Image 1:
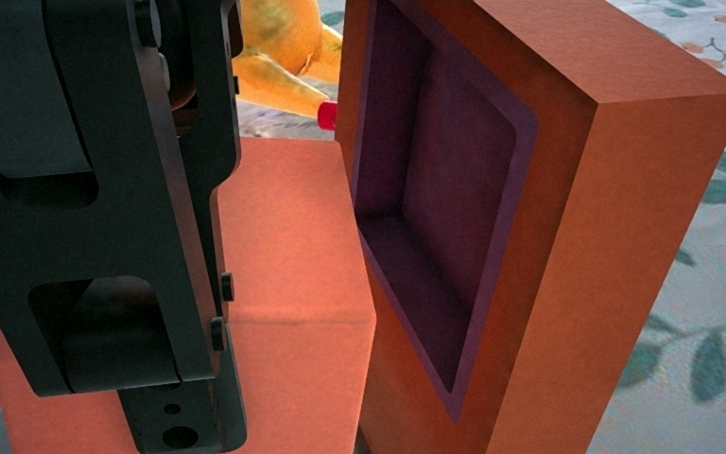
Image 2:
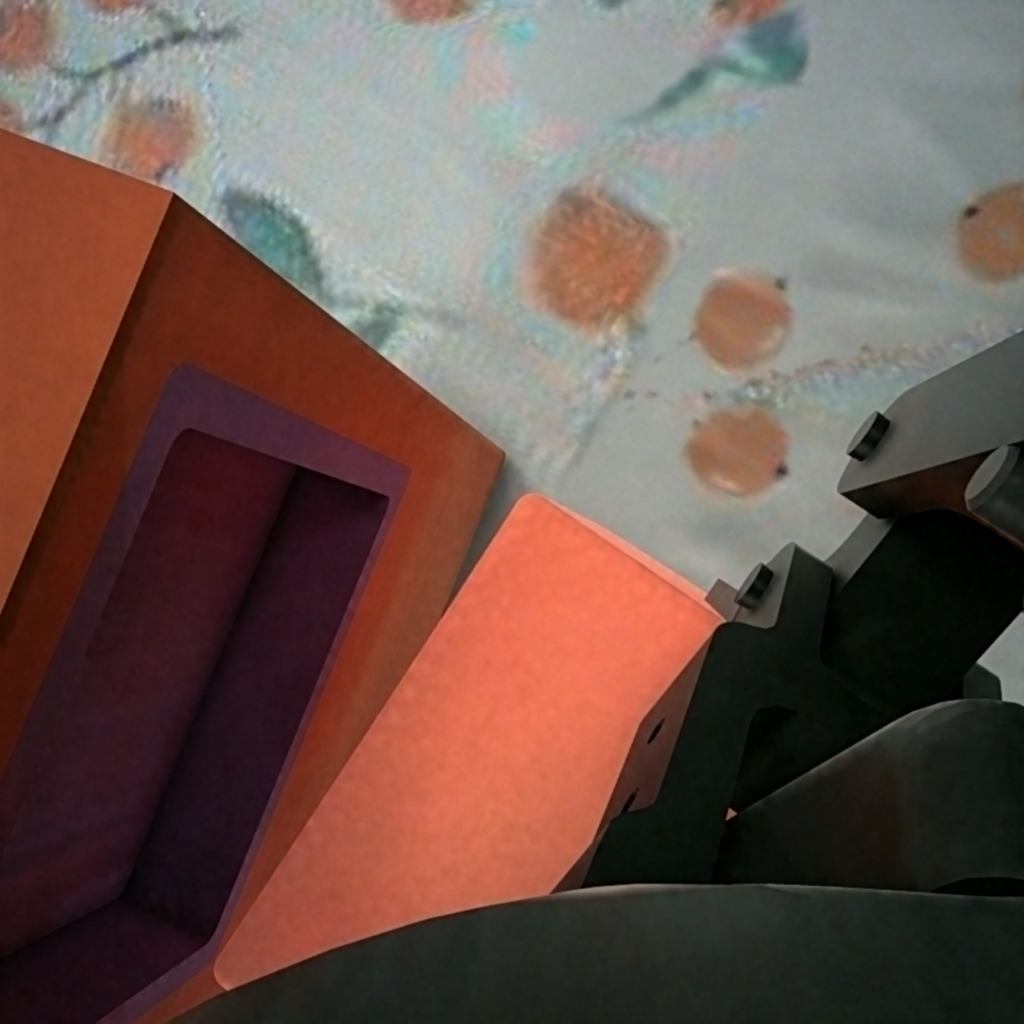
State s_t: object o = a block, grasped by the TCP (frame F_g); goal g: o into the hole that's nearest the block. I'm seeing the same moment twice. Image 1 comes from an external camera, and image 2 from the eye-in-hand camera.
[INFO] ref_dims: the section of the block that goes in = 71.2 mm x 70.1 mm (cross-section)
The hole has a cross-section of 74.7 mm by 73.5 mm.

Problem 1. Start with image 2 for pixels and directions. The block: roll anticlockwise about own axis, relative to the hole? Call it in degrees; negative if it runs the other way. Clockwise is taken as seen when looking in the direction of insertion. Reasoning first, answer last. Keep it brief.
Across its leading end, its midline runs from [308, 896] to [566, 506]
Matched to the hole, that would run from [305, 897] to [567, 507]
So it's rolled about 1° anticlockwise
Answer: 1

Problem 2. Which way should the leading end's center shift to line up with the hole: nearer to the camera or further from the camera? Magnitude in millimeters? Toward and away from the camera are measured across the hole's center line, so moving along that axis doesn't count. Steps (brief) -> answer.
Image 2: leading end at [435, 703], hole at [199, 749]
Image 1: leading end at [342, 324], hole at [413, 186]
Let g be the gap along the axis, d the offset away from image 2's camera, and s the offset downward in image 2
s ≈ -18.4 mm
In image 2 it looks 27.8 mm out along the axis: 0.94 g + 0.33 d + 0.02 s = 27.8
In image 1 it looks 33.3 mm across the axis (down is positive): 0.66 d - 0.75 s = 33.3
Solving: g = 19.6 mm, d = 29.5 mm
Answer: 29.5 mm nearer

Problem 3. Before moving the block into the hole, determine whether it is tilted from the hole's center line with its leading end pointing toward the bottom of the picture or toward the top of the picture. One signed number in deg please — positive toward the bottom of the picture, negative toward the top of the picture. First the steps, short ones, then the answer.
Leading end at [435, 703]
20 mm back along its center line: [545, 783]
If it were straight, that would be at [558, 758]
The difference has a component of 28.6 px toward the bottom of the picture
At about 6.96 px/mm, that's 28.6 / 6.96 = 4.1 mm
Its back end leans asin(4.1 / 20) = 12° that way, so its leading end points toward the top of the picture
Answer: -12

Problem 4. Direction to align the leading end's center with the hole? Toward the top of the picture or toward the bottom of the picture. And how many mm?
18.4 mm down
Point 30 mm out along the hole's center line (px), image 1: [296, 199]
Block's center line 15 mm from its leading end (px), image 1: [283, 325]
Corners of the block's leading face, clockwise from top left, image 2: [522, 485], [594, 521], [379, 844], [200, 973]
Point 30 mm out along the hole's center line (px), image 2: [417, 852]
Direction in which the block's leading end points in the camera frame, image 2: [-0.81, -0.55, 0.20]
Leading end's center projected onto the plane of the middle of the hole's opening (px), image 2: [321, 653]
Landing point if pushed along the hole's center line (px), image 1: [412, 312]

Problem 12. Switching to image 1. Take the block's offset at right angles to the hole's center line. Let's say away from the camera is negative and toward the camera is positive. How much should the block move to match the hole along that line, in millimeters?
+13.3 mm

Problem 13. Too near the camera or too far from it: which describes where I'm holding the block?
Too far from it.

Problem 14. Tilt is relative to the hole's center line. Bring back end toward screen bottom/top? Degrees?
Toward screen bottom, 9°

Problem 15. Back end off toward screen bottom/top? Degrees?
Toward screen top, 9°
